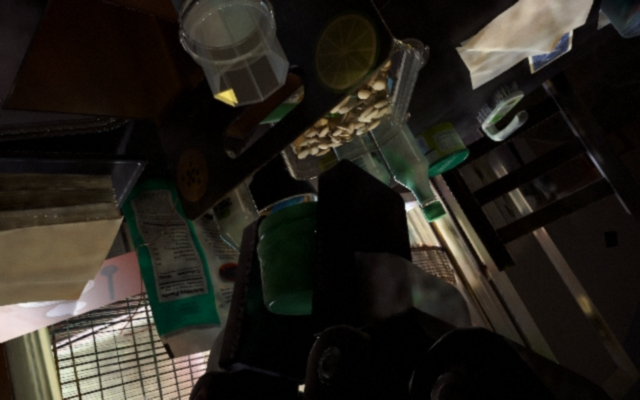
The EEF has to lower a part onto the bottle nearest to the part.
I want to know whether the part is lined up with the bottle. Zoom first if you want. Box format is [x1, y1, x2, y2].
[80, 0, 390, 310]
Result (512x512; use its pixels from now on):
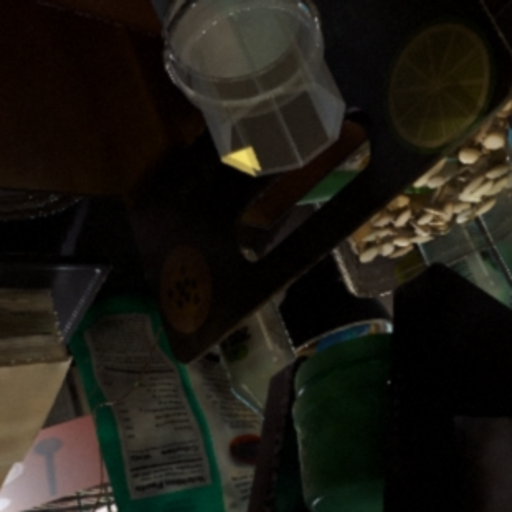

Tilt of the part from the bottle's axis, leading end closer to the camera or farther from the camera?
farther

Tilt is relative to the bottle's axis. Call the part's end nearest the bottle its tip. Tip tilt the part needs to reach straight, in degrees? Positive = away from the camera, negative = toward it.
-11°

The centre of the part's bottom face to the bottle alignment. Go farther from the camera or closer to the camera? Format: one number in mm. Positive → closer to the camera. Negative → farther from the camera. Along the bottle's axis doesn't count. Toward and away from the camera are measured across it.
7.9

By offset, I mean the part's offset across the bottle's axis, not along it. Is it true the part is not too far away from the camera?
No

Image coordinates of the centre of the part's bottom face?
(378, 371)

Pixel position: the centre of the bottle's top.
(283, 133)

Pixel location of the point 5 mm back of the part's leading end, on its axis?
(383, 402)

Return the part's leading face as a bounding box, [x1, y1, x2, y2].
[295, 330, 460, 404]

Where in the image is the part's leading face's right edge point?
(461, 354)

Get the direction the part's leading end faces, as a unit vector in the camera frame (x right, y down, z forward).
[-0.15, -0.87, 0.47]

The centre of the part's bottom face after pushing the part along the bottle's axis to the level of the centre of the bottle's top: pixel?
(288, 163)

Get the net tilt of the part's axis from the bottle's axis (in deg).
18 degrees
